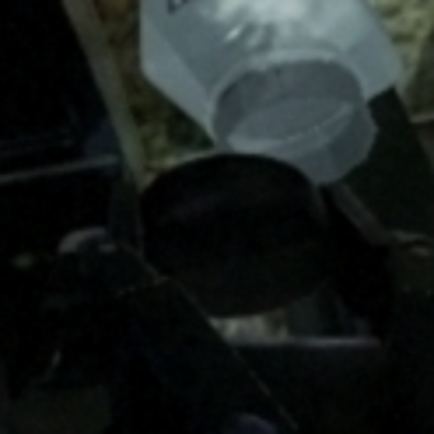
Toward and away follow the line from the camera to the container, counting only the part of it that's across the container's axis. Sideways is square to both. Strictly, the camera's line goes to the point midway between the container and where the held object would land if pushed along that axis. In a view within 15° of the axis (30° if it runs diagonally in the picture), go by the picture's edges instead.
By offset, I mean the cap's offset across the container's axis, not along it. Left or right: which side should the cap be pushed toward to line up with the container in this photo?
right
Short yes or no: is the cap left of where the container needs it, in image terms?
Yes
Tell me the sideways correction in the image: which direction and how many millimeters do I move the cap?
Right, 25 mm
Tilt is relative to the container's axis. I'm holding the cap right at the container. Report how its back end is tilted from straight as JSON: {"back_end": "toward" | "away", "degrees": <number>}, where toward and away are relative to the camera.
{"back_end": "toward", "degrees": 4}
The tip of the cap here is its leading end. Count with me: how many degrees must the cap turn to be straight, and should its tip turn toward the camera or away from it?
4 degrees, toward the camera.
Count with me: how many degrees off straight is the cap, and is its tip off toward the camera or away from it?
4 degrees, away from the camera.
